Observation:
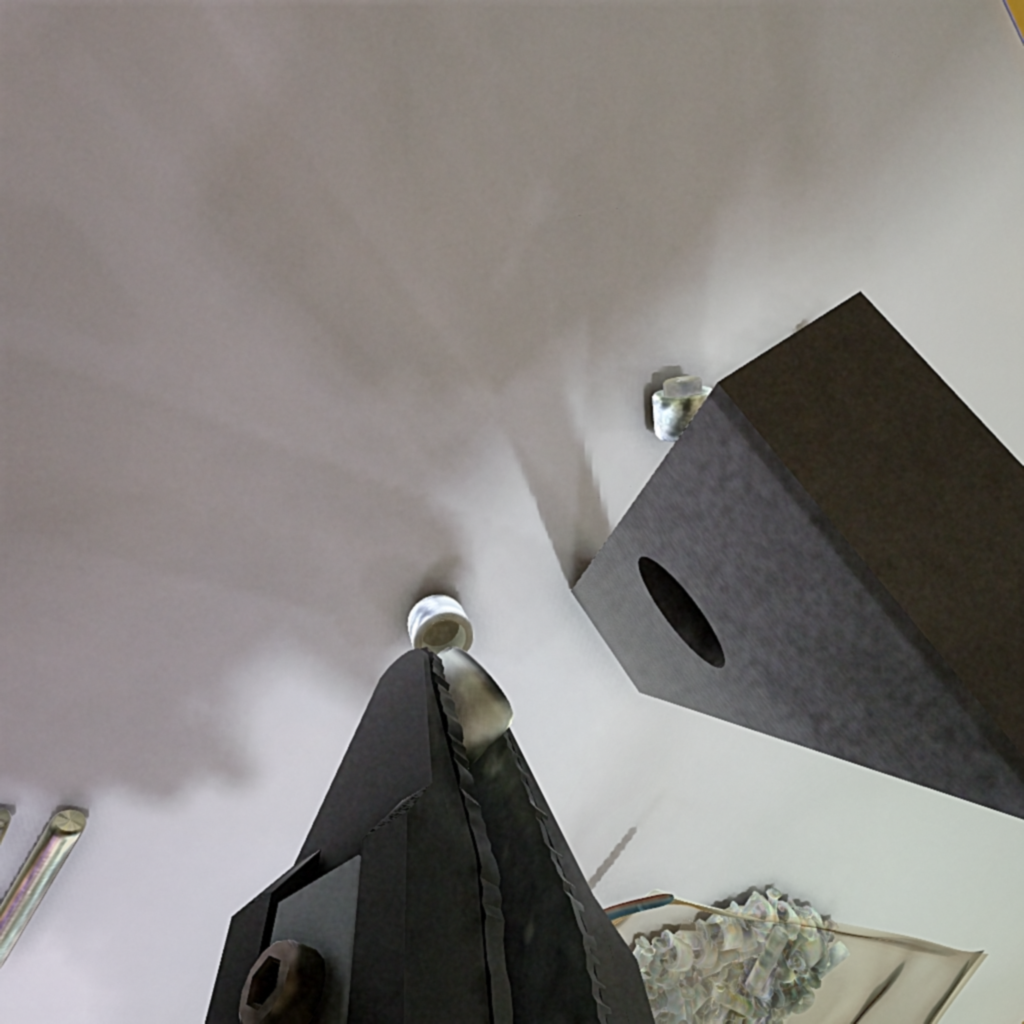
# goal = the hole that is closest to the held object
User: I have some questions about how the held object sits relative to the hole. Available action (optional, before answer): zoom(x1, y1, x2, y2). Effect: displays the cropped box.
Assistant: zoom(350, 350, 820, 820)
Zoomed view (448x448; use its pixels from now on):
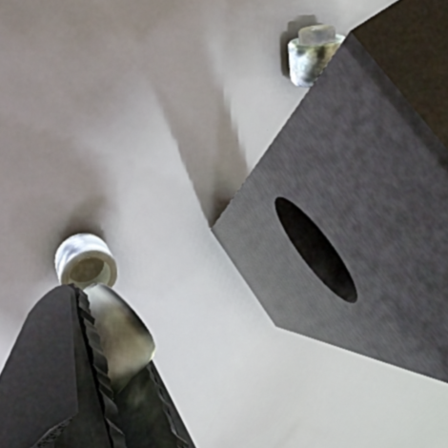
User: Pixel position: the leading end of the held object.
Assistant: (129, 313)
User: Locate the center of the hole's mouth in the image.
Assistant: (313, 249)
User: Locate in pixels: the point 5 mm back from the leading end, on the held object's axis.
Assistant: (105, 335)
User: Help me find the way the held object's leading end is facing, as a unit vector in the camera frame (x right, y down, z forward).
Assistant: [0.73, -0.58, 0.36]
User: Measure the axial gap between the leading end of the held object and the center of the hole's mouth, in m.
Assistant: 0.027
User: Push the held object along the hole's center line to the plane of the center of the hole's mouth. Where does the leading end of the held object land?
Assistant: (269, 218)
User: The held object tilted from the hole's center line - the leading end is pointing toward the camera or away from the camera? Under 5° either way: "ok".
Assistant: away
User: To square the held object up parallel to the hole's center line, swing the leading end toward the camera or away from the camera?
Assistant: toward
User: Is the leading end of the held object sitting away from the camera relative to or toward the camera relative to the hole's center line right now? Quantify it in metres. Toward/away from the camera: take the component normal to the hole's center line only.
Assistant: 0.011 m away
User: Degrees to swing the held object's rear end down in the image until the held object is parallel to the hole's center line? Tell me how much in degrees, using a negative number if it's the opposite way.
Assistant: -9
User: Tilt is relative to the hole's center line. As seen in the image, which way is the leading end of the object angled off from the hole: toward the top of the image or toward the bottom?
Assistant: top
